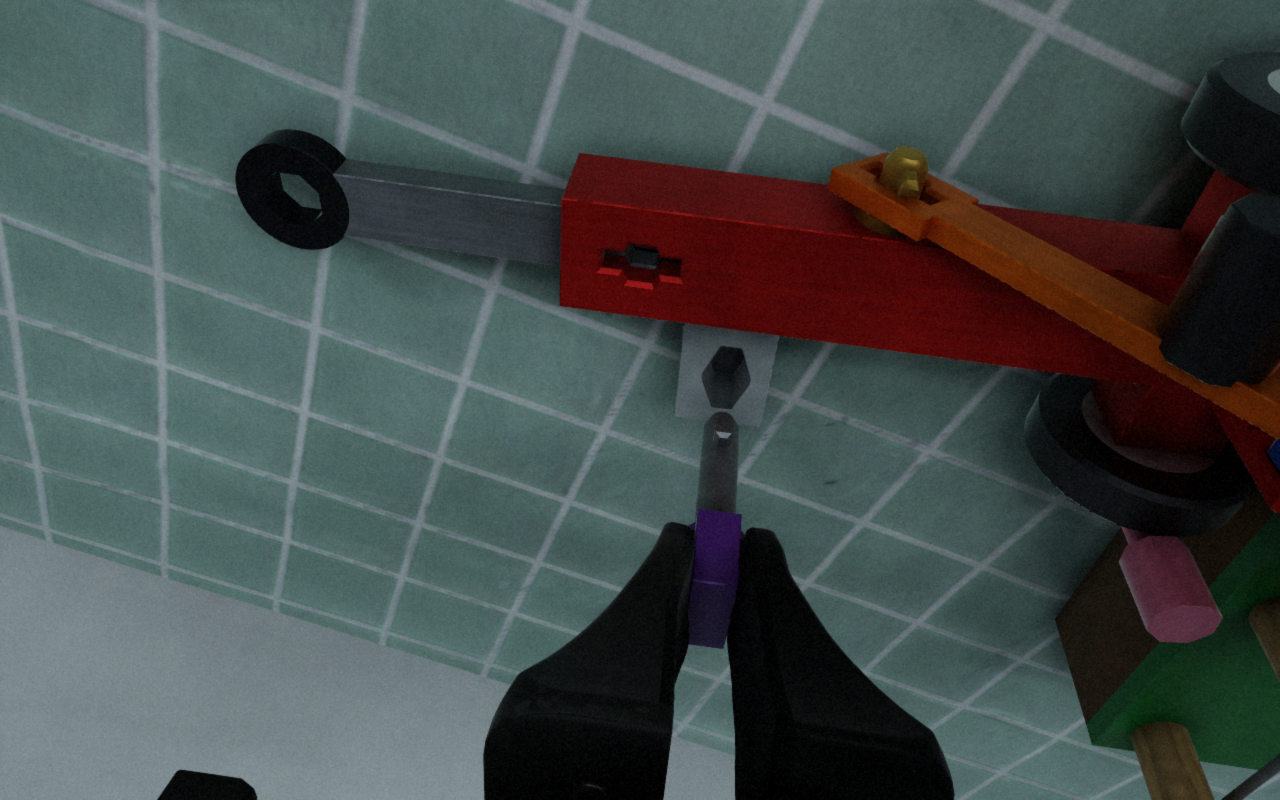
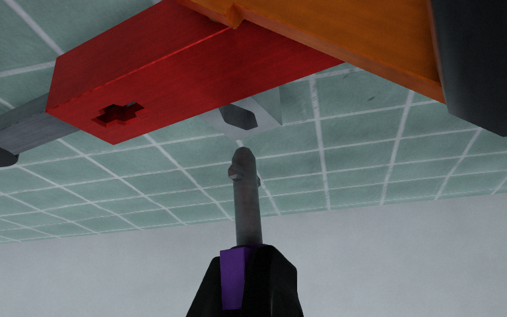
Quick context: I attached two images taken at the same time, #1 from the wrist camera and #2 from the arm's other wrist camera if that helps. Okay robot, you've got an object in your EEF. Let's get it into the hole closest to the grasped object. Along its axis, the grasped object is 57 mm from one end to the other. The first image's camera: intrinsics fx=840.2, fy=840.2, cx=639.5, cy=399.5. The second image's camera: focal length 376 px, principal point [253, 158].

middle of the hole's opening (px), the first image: [726, 378]

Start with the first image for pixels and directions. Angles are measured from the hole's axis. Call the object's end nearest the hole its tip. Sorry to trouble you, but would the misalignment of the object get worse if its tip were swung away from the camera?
No

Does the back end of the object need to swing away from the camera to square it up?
No
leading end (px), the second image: [242, 147]
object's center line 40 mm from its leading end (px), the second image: [250, 255]
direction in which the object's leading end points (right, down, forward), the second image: [-0.08, -0.92, 0.38]
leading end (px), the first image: [722, 415]
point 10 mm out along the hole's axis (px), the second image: [240, 140]

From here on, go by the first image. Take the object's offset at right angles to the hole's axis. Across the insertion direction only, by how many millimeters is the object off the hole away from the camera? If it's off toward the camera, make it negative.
+2.1 mm

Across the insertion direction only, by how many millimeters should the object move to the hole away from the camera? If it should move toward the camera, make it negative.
-2.1 mm
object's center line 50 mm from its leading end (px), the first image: [710, 588]
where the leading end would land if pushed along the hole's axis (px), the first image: [724, 384]
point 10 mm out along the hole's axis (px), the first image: [724, 404]
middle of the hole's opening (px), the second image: [239, 117]
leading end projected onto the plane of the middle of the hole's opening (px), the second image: [241, 120]
